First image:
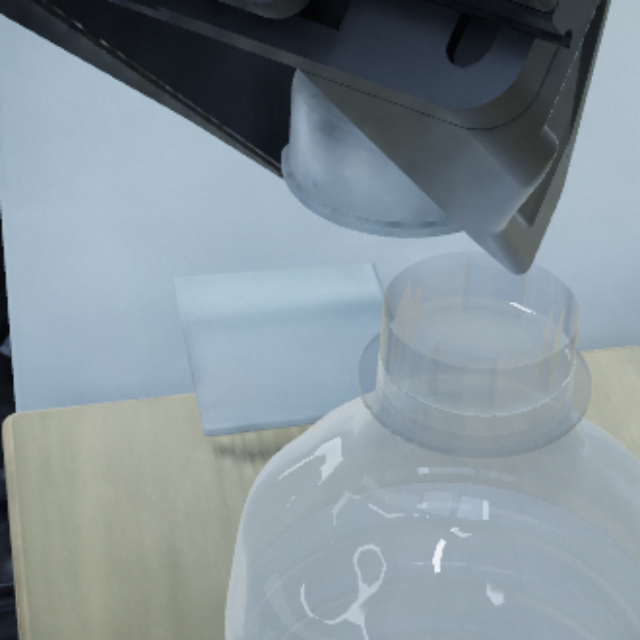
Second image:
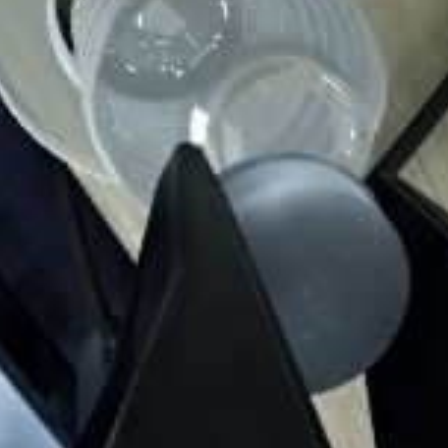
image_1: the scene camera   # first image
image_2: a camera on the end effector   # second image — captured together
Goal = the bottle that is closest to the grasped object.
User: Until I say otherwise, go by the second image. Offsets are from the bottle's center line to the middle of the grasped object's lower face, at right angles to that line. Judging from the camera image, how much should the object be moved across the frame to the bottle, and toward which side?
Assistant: 9.0 mm toward the right
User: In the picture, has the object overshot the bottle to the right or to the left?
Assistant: It has overshot to the left.
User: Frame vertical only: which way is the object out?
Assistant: Toward the bottom
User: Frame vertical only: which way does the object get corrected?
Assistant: Toward the top
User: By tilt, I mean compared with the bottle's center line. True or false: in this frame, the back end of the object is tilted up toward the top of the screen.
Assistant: False
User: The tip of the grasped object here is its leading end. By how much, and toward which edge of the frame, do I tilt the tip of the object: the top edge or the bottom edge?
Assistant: 2° toward the bottom edge
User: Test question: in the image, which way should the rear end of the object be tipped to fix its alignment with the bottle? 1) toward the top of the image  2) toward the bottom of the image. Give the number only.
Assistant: 1
